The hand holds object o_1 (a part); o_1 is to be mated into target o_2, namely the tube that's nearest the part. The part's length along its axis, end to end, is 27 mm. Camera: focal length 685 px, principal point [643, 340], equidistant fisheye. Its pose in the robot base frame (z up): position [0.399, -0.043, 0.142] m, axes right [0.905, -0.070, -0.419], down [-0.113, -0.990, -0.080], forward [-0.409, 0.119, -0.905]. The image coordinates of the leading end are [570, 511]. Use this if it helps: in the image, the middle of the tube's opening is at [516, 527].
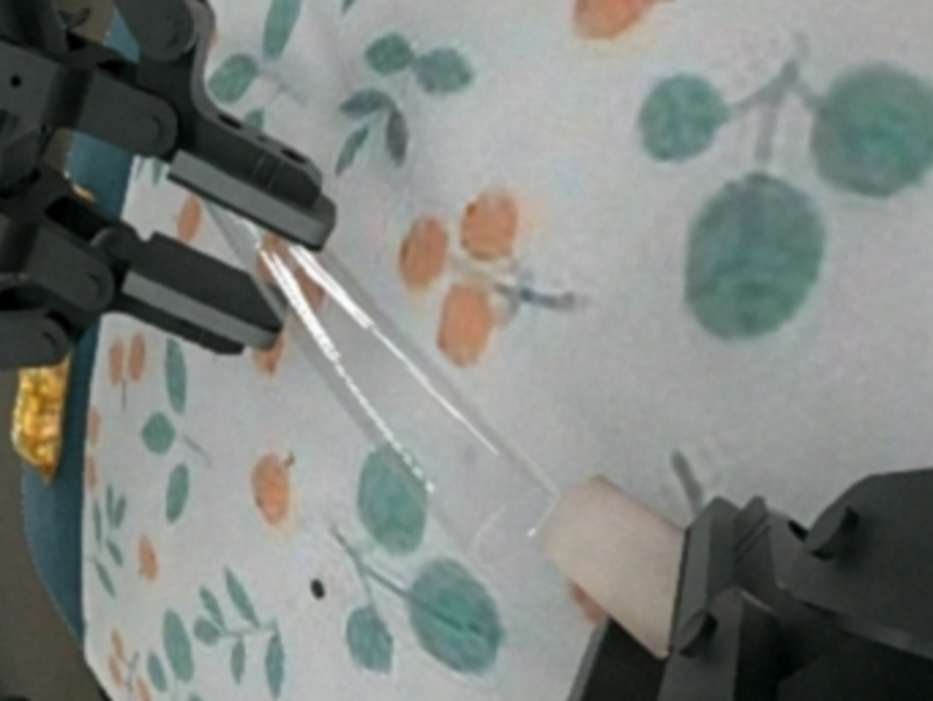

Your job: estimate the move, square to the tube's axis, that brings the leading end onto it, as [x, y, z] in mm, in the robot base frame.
[-5.0, -5.4, 4.1]
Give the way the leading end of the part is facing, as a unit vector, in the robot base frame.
[-0.79, 0.62, 0.04]
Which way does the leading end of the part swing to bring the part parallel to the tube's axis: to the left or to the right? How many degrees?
right, 5°
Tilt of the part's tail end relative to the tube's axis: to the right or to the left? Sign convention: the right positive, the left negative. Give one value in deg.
5
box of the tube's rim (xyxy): [476, 490, 554, 563]
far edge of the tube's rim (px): [528, 538]
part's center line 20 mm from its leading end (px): [664, 586]
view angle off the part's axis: 73°
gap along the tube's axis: 4.6 mm
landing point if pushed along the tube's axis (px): [552, 493]
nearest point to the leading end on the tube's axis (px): [534, 546]
